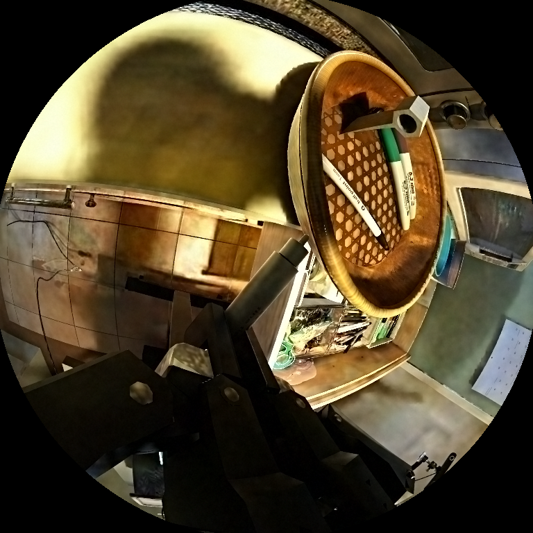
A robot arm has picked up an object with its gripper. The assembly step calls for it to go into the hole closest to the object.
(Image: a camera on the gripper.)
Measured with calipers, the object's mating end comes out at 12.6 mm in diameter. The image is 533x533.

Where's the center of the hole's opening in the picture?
[406, 123]
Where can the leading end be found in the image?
[308, 235]
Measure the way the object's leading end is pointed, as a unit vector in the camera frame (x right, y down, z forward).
[0.65, -0.76, -0.03]
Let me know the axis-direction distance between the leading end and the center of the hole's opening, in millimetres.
112.1 mm
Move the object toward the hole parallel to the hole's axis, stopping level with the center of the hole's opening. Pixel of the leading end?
[396, 120]
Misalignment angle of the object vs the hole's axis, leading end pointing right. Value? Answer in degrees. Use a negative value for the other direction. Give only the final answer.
+1
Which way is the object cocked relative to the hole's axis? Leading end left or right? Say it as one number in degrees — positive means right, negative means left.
+1
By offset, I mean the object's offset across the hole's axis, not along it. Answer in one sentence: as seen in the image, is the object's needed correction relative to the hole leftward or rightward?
Its needed correction is rightward.
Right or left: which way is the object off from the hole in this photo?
It's off to the left.
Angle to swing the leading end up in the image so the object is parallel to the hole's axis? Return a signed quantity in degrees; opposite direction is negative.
-5
